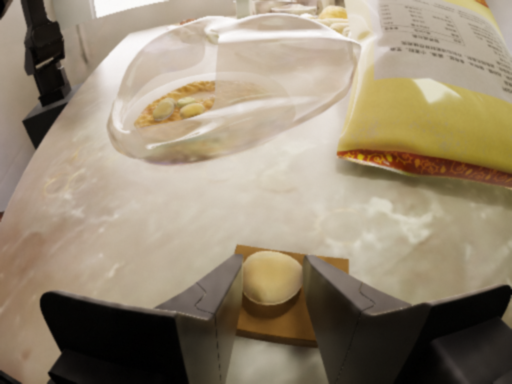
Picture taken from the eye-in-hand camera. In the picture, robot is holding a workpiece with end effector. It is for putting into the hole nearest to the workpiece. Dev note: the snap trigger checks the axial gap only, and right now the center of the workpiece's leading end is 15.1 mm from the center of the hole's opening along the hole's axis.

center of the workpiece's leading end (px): (270,282)
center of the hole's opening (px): (269,290)
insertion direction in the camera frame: [0.02, 0.73, 0.69]
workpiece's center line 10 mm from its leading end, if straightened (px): (271,271)
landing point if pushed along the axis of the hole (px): (270,295)
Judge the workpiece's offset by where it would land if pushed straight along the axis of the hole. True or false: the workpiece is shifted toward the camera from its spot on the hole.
True
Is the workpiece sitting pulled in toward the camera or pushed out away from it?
Pulled in toward the camera, 2.6 mm.
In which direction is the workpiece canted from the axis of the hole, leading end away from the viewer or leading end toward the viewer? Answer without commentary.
toward
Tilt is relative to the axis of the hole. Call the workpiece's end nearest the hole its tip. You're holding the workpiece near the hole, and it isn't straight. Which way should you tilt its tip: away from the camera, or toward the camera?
away
